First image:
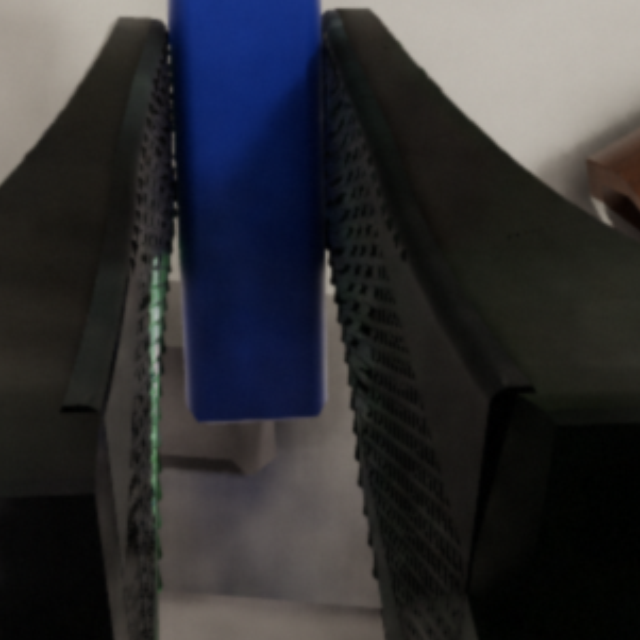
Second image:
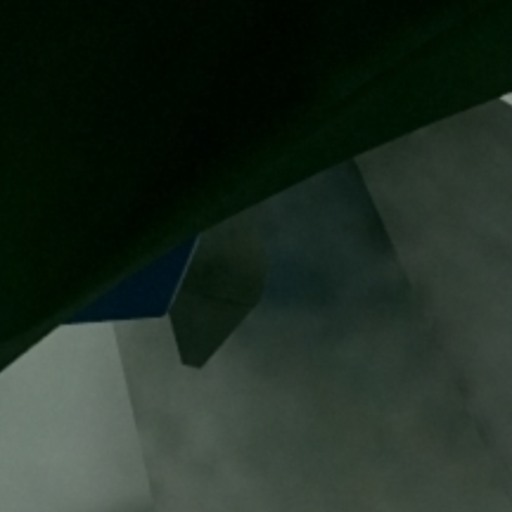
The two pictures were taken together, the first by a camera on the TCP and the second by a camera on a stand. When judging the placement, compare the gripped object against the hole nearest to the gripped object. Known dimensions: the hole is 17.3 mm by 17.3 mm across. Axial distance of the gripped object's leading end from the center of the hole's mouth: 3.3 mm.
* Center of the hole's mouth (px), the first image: [201, 406]
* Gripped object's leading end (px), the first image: [254, 390]
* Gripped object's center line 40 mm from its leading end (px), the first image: [243, 70]
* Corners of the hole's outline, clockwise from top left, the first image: [134, 343], [270, 354], [277, 477], [123, 464]
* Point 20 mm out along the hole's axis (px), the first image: [219, 279]
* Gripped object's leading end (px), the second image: [171, 226]
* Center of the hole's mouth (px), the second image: [209, 273]
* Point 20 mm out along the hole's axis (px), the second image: [32, 228]
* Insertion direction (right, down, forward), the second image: [0.78, 0.10, 0.62]
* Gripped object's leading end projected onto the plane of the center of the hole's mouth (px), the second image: [197, 233]
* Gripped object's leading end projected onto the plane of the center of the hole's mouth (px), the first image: [250, 410]
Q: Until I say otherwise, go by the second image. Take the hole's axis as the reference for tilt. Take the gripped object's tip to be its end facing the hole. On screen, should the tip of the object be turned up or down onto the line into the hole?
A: down
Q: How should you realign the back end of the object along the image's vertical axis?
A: Tilt it up
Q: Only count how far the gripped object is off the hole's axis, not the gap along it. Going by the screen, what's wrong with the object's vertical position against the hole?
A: It's high
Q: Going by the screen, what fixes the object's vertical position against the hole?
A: Bring it lower
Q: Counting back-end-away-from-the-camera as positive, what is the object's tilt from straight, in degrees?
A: 2 degrees
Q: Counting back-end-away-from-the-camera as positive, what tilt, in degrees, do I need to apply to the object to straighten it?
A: -2 degrees
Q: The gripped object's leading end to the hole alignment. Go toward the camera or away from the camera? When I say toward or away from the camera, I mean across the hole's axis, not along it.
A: Toward
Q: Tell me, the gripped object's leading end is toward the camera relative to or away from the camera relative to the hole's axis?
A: Away
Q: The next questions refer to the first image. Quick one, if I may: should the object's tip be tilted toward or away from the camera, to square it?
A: Away
